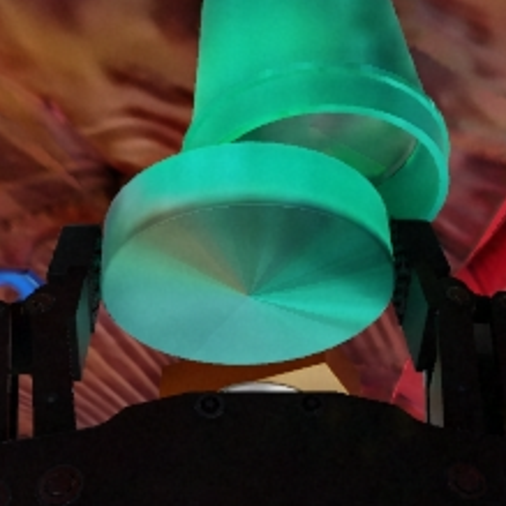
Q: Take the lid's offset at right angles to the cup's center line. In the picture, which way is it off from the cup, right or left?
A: left
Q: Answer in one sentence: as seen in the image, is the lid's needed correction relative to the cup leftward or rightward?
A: Its needed correction is rightward.
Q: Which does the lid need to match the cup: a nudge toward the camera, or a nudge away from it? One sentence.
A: It needs a nudge toward the camera.
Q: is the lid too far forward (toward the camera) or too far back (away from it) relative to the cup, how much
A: too far back, 8.4 mm
